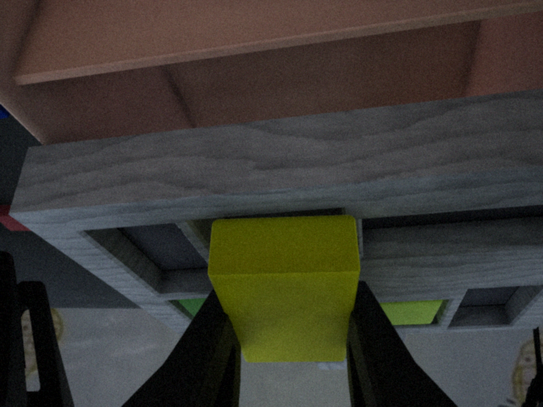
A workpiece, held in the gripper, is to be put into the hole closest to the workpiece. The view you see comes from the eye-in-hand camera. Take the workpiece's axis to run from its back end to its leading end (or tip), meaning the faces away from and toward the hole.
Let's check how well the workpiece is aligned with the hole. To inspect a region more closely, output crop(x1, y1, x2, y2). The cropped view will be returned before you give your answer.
crop(110, 87, 430, 407)
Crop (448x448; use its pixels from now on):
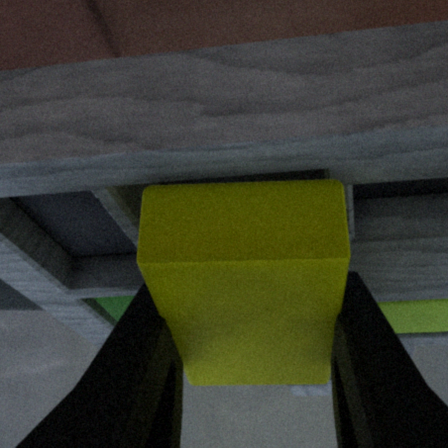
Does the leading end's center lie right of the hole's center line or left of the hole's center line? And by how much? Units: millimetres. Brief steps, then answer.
Leading end at (251, 266), hole at (246, 254)
Gap along the axis ≈ 3.3 mm
Pushed straight in, it lands at (250, 248)
Its miss has a component of 4.1 px right
Scale that way ≈ 5.5 px/mm
Offset = 4.1 / 5.5 = 0.7 mm
Final answer: Right, 0.7 mm
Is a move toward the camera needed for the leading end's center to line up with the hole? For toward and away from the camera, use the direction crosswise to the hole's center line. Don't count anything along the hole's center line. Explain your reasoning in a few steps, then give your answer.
Leading end at (251, 266), hole at (246, 254)
Gap along the axis ≈ 3.3 mm
Pushed straight in, it lands at (250, 248)
Its miss has a component of 6.1 px toward the camera
Scale that way ≈ 2.01 px/mm
Offset = 6.1 / 2.01 = 3.0 mm
Final answer: No
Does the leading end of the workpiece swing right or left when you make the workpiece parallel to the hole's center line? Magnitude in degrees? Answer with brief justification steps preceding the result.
Leading end at (251, 266)
10 mm back along its center line: (251, 320)
If it were straight, that would be at (252, 321)
The difference has a component of 0.3 px left
At about 5.89 px/mm, that's 0.3 / 5.89 = 0.1 mm
Its back end leans asin(0.1 / 10) = 1° that way, so its leading end points right
Final answer: Left, 1°
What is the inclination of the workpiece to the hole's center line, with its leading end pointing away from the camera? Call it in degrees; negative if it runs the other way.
5
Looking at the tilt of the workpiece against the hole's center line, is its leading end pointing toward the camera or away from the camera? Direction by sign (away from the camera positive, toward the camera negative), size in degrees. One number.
5
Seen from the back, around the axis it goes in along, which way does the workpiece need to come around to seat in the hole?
Counterclockwise
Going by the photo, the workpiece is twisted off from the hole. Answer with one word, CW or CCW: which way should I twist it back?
CCW
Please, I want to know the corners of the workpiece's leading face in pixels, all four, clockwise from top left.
(141, 181), (343, 175), (325, 323), (190, 325)
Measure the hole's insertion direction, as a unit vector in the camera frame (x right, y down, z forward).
[0.00, -0.88, 0.48]
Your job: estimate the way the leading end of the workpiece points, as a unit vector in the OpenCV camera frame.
[0.01, -0.83, 0.55]
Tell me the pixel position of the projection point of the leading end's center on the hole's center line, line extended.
(247, 272)
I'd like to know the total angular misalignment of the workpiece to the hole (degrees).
5°
